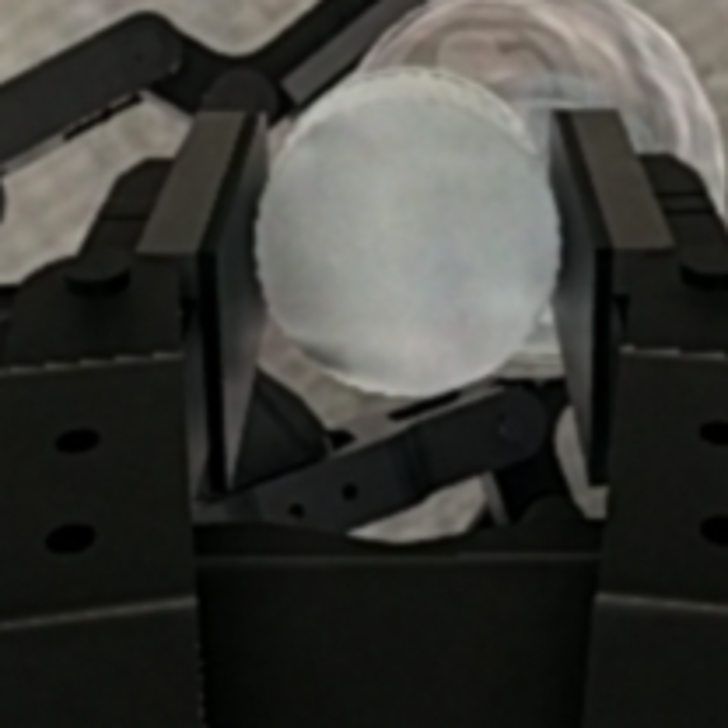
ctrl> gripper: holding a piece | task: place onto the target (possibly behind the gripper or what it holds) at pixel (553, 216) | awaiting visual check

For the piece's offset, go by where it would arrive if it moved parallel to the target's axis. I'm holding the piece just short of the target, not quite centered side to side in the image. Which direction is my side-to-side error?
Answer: Leftward.
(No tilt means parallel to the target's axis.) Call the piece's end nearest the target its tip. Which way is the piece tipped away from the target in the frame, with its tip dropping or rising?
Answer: rising
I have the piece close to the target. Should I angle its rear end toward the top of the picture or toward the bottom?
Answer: Top
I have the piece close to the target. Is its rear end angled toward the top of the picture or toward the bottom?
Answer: Bottom
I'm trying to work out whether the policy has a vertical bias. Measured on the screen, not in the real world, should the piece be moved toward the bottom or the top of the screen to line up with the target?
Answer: Bottom
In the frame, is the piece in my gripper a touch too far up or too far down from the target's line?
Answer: up
